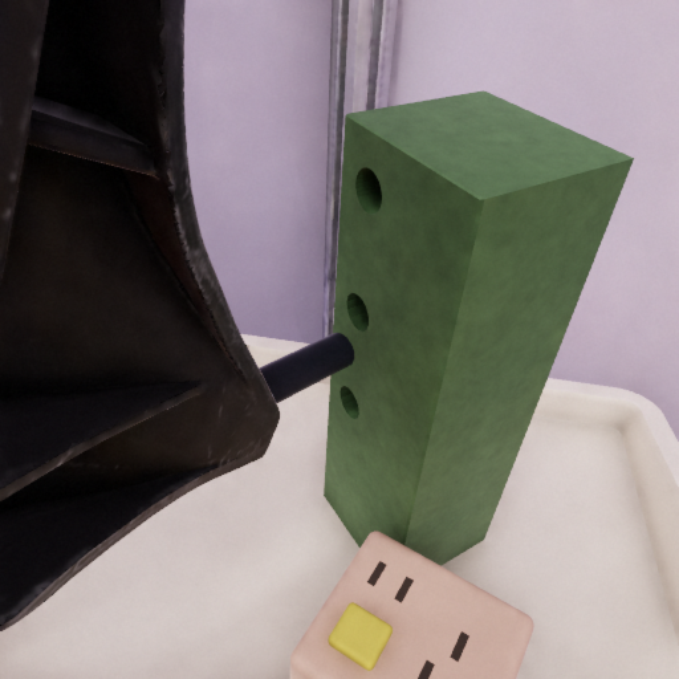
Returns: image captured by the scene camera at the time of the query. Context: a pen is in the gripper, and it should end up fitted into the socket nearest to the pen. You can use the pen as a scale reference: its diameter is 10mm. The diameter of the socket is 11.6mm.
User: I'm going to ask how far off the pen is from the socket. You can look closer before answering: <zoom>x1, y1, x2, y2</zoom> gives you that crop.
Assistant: <zoom>220, 150, 470, 400</zoom>
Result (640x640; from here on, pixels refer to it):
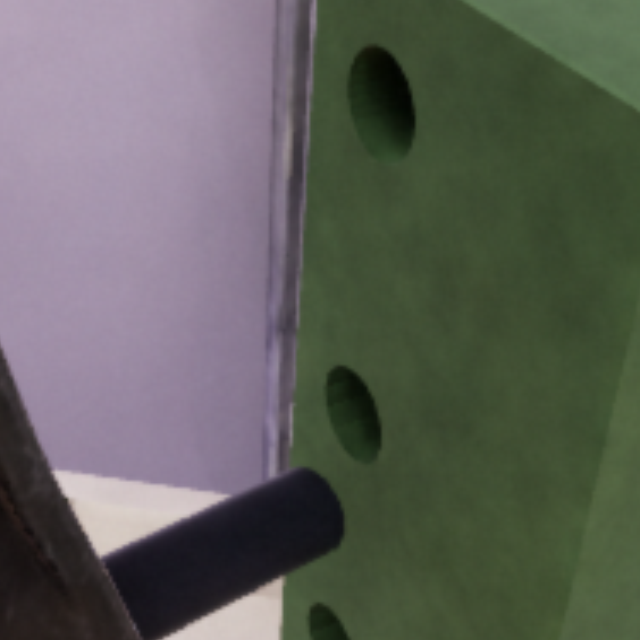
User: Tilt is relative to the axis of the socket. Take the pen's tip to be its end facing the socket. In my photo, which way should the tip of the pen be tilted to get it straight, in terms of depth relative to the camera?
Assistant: Toward the camera
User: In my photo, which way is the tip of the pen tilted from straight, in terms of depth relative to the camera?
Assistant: Away from the camera
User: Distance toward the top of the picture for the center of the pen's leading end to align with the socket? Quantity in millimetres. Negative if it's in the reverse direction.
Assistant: 8
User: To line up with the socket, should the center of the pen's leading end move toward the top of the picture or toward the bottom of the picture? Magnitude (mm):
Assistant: up, 8 mm
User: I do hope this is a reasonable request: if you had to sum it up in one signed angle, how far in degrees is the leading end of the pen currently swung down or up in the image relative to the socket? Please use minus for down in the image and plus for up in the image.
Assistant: +4°
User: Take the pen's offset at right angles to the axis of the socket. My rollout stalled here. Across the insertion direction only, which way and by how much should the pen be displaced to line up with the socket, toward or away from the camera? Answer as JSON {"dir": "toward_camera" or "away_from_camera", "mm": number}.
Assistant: {"dir": "away_from_camera", "mm": 4}
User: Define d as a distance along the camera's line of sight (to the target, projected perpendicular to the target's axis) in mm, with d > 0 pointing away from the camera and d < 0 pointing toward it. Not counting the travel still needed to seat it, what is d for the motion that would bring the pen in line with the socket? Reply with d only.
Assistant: 4
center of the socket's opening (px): [352, 415]
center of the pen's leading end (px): [311, 510]
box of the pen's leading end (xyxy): [279, 466, 344, 552]
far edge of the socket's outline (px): [330, 423]
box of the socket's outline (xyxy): [324, 365, 381, 463]
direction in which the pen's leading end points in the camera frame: [0.71, -0.34, 0.62]
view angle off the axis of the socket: 62°
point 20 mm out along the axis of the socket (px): [193, 469]
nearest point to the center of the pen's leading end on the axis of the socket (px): [271, 442]
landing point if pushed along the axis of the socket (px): [393, 479]
